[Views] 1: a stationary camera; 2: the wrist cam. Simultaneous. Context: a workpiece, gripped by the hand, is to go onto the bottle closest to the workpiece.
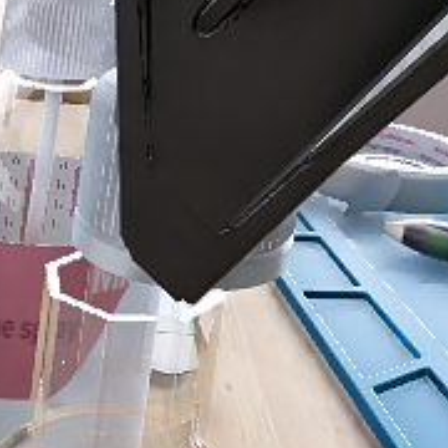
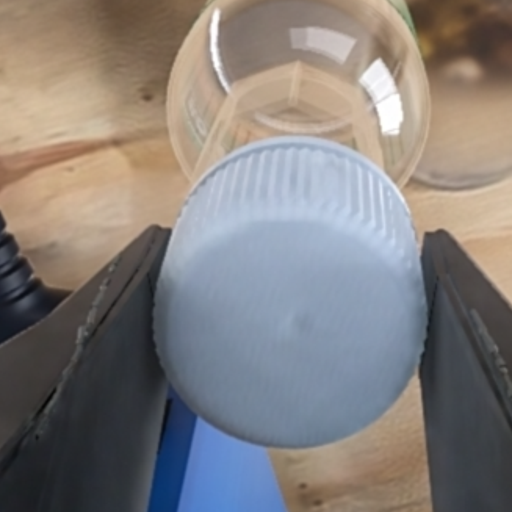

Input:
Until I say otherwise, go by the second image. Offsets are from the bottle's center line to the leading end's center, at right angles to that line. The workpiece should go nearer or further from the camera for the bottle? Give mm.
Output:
Nearer, 6 mm.
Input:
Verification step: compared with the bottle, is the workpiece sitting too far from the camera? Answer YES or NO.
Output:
YES
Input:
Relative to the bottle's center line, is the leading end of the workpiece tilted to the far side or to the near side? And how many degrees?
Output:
0 degrees
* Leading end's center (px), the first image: (181,245)
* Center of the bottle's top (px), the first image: (134,281)
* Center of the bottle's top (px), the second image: (287,191)
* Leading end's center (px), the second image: (295,250)
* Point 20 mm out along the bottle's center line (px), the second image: (280,249)
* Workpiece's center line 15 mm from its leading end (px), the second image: (291,300)
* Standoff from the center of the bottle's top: 6 mm
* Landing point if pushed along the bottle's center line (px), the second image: (296,233)
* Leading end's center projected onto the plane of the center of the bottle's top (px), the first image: (176,284)
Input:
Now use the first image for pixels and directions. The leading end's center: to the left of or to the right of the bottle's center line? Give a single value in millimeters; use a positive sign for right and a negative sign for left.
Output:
6
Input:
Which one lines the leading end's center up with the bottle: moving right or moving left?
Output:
Left
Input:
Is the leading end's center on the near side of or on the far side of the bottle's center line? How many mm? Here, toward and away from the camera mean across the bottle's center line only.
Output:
0 mm
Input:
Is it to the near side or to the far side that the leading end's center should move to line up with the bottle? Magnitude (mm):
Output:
0 mm
